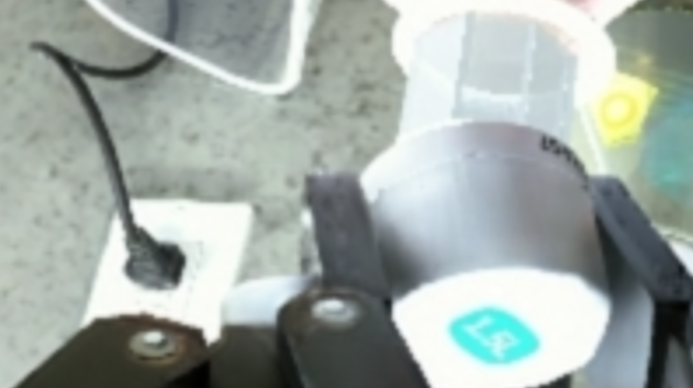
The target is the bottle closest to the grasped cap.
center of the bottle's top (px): (478, 164)
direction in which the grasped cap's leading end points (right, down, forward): [0.00, -0.72, 0.69]

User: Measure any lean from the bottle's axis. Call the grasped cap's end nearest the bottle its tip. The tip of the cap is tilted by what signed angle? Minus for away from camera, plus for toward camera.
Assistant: -12°
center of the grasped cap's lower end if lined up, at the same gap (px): (470, 221)
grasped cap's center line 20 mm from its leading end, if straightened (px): (450, 335)
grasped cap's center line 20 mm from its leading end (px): (491, 322)

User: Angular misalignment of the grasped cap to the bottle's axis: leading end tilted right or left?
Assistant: left

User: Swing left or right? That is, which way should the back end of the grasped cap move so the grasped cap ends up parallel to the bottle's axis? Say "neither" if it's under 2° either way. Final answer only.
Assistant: left
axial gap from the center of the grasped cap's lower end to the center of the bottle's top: 9.2 mm
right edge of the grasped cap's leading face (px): (587, 191)
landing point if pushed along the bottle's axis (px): (477, 138)

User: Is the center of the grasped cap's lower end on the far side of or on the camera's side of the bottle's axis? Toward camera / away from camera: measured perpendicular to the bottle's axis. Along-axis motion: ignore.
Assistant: camera's side
